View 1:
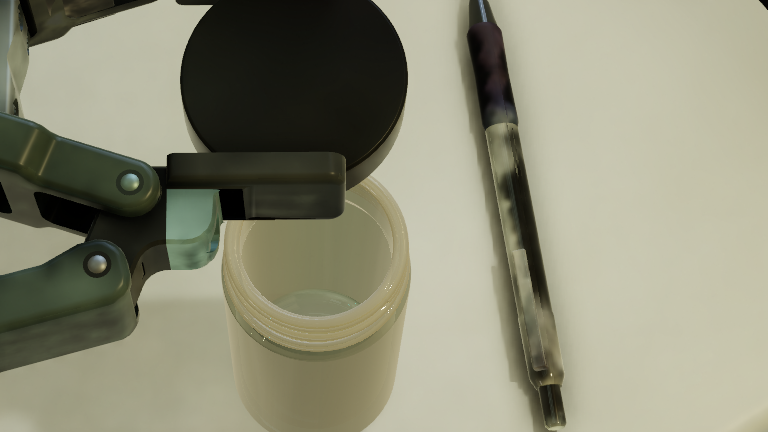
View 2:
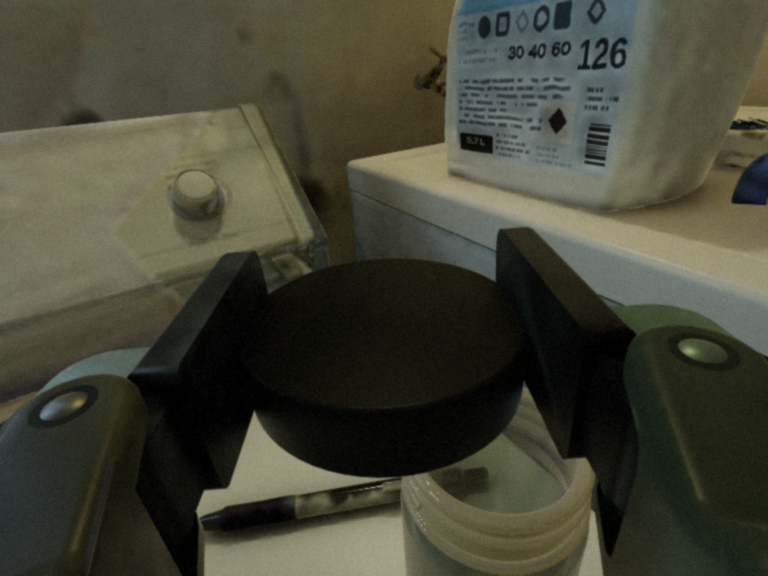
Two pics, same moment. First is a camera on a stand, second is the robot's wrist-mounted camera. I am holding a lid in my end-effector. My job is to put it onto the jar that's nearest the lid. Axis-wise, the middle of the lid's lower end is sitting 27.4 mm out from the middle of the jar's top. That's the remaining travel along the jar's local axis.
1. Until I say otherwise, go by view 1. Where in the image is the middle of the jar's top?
(316, 241)
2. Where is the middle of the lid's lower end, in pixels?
(294, 99)
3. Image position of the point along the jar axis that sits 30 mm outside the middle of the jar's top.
(317, 193)
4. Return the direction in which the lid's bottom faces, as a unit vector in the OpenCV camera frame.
[-0.04, 0.35, 0.93]
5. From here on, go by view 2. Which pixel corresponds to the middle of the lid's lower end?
(385, 368)
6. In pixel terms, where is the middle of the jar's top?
(494, 438)
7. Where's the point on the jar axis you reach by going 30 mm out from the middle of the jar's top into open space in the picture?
(502, 334)
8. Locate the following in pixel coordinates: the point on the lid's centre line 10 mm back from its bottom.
(382, 326)
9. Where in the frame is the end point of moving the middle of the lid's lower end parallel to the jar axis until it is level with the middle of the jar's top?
(394, 463)
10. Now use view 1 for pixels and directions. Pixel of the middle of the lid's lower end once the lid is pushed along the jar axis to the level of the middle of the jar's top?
(295, 147)
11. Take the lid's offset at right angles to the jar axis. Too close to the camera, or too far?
Too far.
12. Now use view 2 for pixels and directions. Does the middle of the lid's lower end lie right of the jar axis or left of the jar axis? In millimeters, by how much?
Left, 23.2 mm
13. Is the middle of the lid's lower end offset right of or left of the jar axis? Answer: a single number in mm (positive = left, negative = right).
23.2
